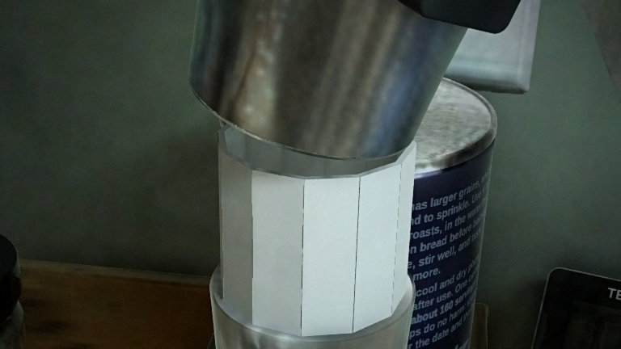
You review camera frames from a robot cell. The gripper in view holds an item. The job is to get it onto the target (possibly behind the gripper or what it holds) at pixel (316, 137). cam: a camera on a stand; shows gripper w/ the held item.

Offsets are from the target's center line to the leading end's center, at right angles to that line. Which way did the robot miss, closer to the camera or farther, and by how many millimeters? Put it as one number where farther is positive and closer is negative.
-5.6 mm
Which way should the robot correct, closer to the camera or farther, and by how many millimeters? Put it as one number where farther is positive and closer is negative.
+5.6 mm
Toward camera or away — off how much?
5.6 mm toward the camera.
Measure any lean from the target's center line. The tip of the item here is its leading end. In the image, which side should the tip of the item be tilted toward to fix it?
Right
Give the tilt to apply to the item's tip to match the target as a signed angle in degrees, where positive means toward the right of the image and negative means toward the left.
+14°
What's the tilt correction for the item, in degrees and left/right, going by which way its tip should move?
14° right
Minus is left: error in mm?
-3.1 mm
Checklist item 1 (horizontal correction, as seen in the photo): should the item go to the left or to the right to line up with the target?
Right
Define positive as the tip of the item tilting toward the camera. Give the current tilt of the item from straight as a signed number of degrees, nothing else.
-3
